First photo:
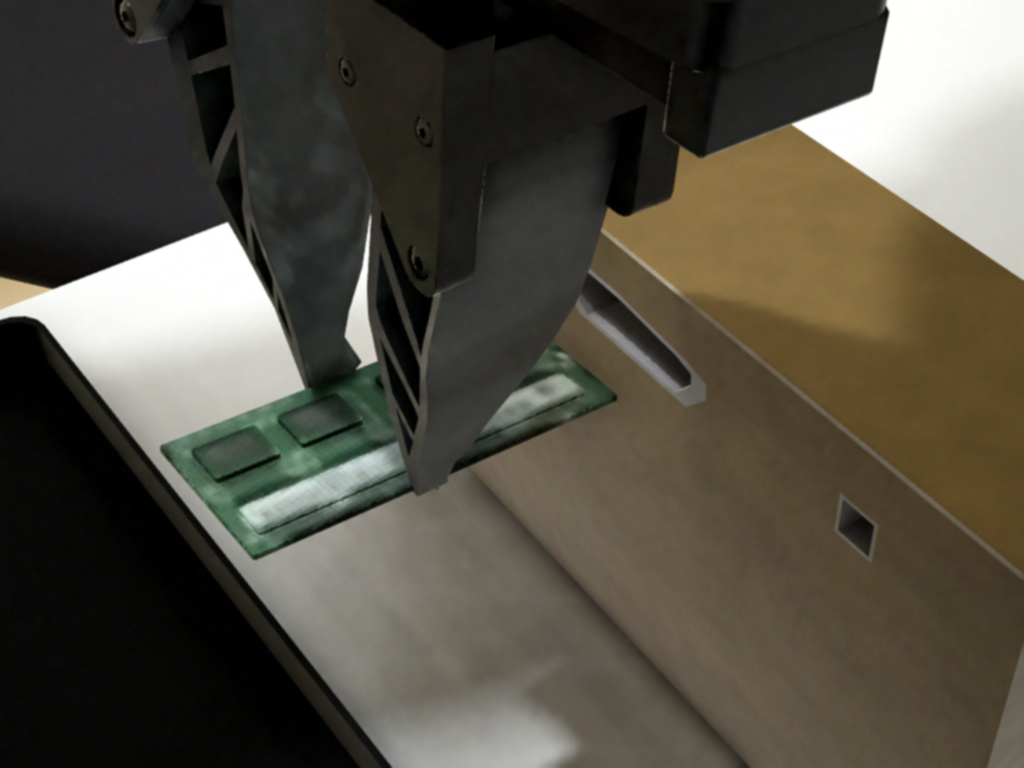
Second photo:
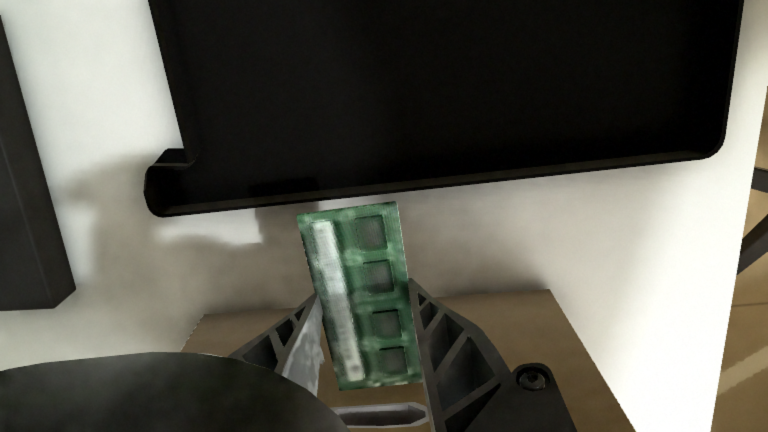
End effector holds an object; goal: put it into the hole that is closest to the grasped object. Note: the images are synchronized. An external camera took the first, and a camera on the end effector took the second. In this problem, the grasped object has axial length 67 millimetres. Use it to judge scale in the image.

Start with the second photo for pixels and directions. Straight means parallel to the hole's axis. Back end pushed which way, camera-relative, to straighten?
Away from the camera.
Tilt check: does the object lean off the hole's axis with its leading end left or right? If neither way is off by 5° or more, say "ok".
ok
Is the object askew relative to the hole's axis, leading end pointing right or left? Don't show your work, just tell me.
right
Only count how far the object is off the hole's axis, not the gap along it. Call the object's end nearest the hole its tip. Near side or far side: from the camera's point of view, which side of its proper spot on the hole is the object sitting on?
Far side
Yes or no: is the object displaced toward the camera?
No
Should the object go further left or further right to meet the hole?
left
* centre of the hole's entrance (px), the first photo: (626, 328)
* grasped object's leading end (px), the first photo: (564, 352)
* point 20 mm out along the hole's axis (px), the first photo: (527, 373)
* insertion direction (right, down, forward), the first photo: [0.83, -0.38, 0.40]
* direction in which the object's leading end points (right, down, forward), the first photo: [0.80, -0.33, 0.50]
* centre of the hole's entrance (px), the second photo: (375, 416)
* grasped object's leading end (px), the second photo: (381, 385)
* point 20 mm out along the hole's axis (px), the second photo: (369, 367)
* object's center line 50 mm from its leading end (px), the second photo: (356, 259)
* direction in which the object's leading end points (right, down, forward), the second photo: [0.14, 0.89, 0.44]
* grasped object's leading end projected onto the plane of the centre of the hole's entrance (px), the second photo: (383, 411)
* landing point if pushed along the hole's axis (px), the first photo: (616, 328)
